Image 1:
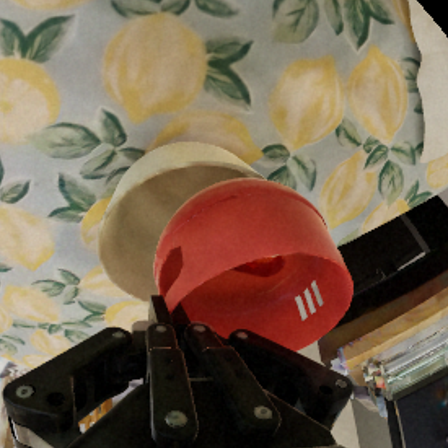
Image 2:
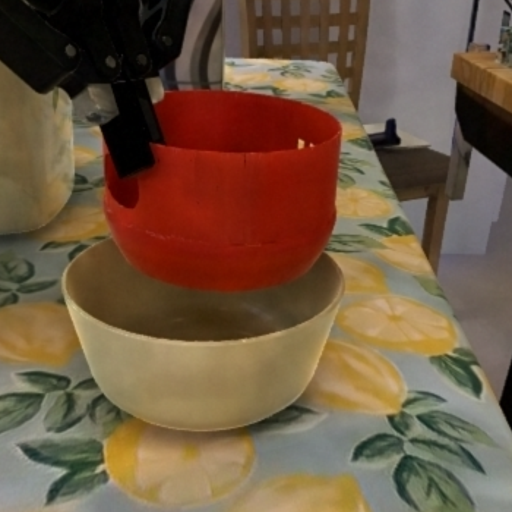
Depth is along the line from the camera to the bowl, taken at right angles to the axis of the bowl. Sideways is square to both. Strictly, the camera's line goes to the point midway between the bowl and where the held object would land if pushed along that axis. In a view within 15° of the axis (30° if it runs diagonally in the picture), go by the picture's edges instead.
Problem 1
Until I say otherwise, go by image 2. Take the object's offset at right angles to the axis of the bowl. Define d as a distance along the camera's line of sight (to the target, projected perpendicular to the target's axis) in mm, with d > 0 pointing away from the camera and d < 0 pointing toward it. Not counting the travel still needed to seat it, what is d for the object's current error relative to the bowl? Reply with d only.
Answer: 28

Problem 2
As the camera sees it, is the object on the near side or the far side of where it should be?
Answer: the far side

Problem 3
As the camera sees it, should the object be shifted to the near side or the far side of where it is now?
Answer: the near side

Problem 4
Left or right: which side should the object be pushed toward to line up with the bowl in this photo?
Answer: left
